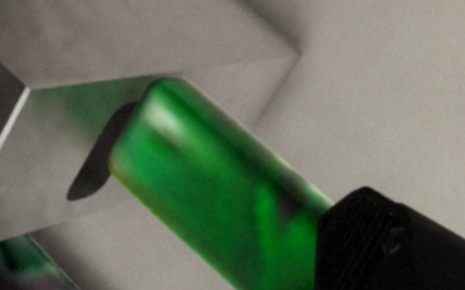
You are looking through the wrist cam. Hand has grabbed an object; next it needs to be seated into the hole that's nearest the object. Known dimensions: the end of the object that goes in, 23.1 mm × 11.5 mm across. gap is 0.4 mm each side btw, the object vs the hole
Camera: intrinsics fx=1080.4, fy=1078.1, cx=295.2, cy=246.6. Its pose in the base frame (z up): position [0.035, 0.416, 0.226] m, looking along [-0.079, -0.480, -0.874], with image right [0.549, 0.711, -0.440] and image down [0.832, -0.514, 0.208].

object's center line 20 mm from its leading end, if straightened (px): (214, 186)

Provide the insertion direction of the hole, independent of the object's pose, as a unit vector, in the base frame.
[-0.96, -0.28, 0.00]

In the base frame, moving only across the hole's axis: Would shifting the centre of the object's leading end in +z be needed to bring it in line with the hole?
yes
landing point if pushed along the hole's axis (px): (136, 116)
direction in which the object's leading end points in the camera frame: [-0.72, -0.65, 0.25]

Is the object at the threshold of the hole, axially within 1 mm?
yes

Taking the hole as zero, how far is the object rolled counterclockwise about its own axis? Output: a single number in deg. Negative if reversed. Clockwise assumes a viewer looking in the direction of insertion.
+1

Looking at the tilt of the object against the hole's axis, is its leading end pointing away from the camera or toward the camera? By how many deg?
away, 2°

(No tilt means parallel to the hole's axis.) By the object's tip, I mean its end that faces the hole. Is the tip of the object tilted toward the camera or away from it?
away

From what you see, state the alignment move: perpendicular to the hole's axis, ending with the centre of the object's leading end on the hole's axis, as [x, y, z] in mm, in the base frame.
[2.3, -7.8, 2.6]
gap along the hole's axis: 0.4 mm
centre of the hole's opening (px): (108, 151)
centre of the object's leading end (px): (137, 117)
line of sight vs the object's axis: 65°

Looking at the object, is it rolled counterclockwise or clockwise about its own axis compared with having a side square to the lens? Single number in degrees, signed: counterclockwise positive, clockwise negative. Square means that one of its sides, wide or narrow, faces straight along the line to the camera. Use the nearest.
+29
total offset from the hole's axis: 8.5 mm
